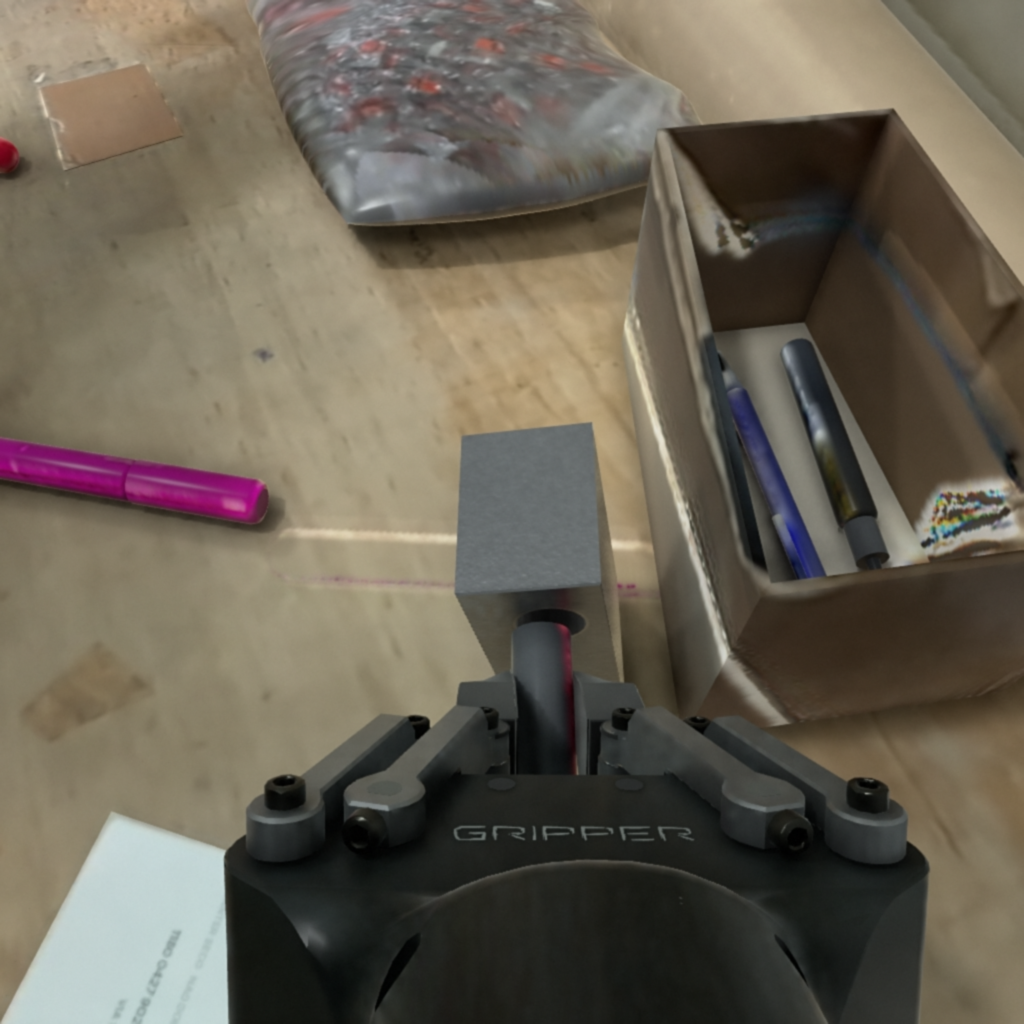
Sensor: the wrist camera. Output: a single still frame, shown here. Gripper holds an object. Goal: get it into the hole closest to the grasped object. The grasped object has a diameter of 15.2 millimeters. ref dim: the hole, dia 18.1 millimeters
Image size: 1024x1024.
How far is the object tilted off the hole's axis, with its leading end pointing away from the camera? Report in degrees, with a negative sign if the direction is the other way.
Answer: +1

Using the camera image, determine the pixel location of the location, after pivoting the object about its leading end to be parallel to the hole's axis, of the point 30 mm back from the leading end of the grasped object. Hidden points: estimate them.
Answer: (543, 749)

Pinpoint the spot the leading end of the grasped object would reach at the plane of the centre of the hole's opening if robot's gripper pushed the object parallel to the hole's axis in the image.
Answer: (541, 624)

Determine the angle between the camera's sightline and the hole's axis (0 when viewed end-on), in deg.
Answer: 65°

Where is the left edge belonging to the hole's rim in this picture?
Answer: (515, 624)

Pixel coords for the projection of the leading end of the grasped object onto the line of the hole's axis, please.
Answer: (551, 634)

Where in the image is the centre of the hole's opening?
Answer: (550, 624)

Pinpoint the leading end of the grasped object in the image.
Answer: (541, 634)
